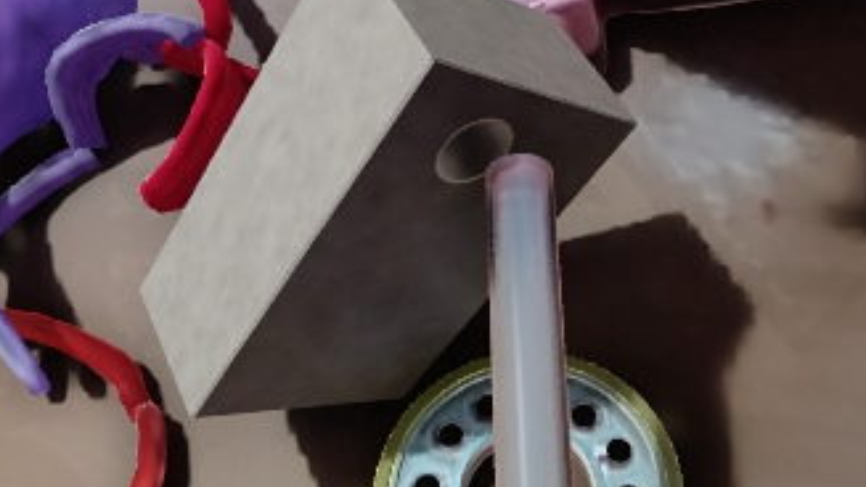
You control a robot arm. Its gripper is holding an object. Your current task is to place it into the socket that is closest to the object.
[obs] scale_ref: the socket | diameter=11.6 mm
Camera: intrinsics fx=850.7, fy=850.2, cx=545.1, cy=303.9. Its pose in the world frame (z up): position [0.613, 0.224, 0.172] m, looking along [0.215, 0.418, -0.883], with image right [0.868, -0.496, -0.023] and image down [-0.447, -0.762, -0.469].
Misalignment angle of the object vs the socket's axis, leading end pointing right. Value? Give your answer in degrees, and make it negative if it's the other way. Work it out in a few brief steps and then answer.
Leading end at [519, 172]
30 mm back along its center line: [528, 361]
If it were straight, that would be at [626, 327]
The difference has a component of 100.7 px left
At about 7.4 px/mm, that's 100.7 / 7.4 = 13.6 mm
Its tail end leans asin(13.6 / 30) = 27° that way, so its leading end points right
Final answer: 27
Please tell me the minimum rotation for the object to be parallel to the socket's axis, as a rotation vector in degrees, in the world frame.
[-5, 0, 27]
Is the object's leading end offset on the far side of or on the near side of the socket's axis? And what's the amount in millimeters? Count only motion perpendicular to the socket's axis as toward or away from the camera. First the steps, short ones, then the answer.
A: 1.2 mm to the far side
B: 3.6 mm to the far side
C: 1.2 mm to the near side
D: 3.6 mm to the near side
Leading end at [519, 172], socket at [474, 151]
Gap along the axis ≈ 5.0 mm
Pushed straight in, it lands at [503, 149]
Its miss has a component of 14.1 px to the far side
Scale that way ≈ 3.92 px/mm
Offset = 14.1 / 3.92 = 3.6 mm
Final answer: B
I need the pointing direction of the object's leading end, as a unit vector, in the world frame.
[0.45, 0.89, 0.08]
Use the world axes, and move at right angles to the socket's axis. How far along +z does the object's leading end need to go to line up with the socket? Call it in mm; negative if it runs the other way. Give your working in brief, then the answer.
Move right ≈ -3.7 mm, along [0.96, 0.00, 0.29]
Move to the far side ≈ -3.6 mm, along [0.29, 0.00, -0.96]
z: -3.7 × 0.29 + -3.6 × -0.96 = 2.4 mm
Final answer: 2.4
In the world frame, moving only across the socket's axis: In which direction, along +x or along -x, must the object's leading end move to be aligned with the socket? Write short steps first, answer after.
Move right ≈ -3.7 mm, along [0.96, 0.00, 0.29]
Move to the far side ≈ -3.6 mm, along [0.29, 0.00, -0.96]
x: -3.7 × 0.96 + -3.6 × 0.29 = -4.6 mm
Final answer: -x
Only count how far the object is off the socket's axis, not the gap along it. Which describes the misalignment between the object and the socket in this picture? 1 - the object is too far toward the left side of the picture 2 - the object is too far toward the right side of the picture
2
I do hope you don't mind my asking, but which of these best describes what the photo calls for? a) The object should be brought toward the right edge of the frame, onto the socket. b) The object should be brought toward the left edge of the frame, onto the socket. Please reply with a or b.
b
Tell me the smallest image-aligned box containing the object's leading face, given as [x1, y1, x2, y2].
[485, 153, 552, 189]
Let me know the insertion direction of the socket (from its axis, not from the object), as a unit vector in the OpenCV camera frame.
[-0.50, -0.76, 0.42]
